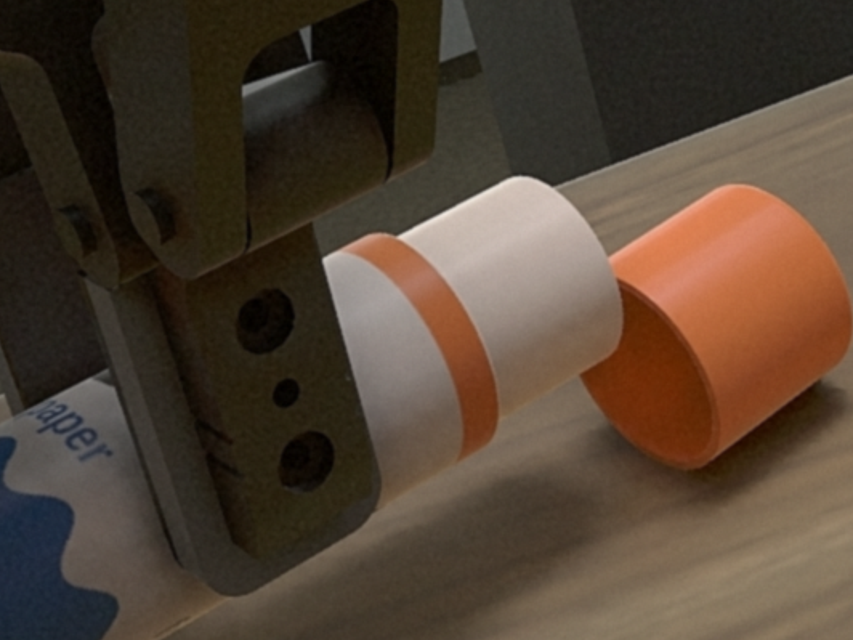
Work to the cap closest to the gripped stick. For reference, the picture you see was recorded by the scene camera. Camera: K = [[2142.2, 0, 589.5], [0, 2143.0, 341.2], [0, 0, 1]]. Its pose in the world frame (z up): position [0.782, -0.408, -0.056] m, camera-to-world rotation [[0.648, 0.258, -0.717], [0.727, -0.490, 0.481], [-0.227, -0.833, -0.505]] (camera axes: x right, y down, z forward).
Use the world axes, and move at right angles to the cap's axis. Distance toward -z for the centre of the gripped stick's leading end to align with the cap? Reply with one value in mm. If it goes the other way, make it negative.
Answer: +15.0
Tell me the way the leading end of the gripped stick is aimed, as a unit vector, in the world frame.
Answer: [0.02, 1.00, -0.05]
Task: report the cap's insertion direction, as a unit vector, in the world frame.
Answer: [0.00, 1.00, 0.00]
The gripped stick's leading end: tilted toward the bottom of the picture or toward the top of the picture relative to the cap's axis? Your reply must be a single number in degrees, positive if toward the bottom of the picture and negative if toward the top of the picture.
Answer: +3
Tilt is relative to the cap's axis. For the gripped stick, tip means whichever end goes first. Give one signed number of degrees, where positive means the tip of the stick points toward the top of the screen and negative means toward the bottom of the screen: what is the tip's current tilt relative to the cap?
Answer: -3
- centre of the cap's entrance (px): (638, 372)
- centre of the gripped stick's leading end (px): (555, 269)
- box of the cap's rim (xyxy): [568, 281, 712, 460]
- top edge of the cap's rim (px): (580, 286)
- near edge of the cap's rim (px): (683, 345)
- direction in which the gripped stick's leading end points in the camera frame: [0.75, -0.44, 0.49]
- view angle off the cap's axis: 61 degrees
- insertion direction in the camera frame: [0.73, -0.49, 0.48]
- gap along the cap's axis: 3.4 mm
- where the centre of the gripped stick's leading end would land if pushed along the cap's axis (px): (576, 256)
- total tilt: 3 degrees
